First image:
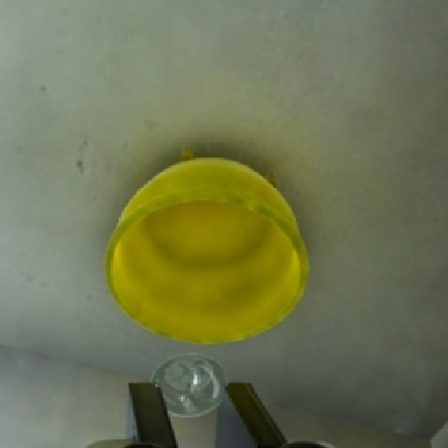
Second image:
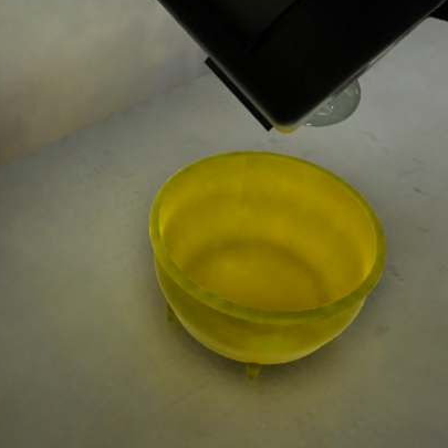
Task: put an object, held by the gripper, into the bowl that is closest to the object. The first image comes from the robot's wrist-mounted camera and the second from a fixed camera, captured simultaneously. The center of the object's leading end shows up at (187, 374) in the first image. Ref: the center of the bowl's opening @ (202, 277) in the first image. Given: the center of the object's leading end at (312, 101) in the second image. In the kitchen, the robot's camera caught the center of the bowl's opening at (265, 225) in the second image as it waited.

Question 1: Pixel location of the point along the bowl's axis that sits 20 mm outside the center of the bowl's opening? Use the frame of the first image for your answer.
(198, 325)
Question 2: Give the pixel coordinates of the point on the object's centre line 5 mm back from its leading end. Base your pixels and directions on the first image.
(190, 390)
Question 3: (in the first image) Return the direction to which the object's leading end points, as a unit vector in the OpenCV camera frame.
[-0.01, -0.71, 0.71]
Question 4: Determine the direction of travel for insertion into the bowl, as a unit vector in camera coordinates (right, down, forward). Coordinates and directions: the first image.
[0.17, -0.73, 0.66]
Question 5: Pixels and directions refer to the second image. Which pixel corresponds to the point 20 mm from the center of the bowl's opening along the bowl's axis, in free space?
(274, 168)
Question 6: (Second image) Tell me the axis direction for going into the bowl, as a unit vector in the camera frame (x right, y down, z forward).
[0.06, 0.77, 0.64]
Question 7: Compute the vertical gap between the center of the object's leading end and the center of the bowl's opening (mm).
42.5 mm
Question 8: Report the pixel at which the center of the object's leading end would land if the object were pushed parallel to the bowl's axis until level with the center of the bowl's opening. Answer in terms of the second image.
(287, 232)
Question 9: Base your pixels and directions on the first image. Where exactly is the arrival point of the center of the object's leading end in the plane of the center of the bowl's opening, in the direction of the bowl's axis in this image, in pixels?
(197, 262)
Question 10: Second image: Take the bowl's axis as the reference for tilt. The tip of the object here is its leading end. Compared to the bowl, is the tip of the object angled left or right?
Right.
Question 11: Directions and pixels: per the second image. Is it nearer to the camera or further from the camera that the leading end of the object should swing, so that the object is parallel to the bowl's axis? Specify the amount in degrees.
nearer, 10°
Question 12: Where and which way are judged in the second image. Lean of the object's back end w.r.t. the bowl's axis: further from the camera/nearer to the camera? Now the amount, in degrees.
nearer, 10°
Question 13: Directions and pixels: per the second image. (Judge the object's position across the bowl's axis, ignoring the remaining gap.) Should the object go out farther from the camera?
Yes
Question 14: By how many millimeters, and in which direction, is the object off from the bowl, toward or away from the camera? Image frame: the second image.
1.0 mm toward the camera
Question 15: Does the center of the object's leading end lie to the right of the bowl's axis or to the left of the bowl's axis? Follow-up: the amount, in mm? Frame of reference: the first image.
left, 1.7 mm
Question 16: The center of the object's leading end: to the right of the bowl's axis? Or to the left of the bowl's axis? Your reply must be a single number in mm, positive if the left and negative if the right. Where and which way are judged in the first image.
1.7
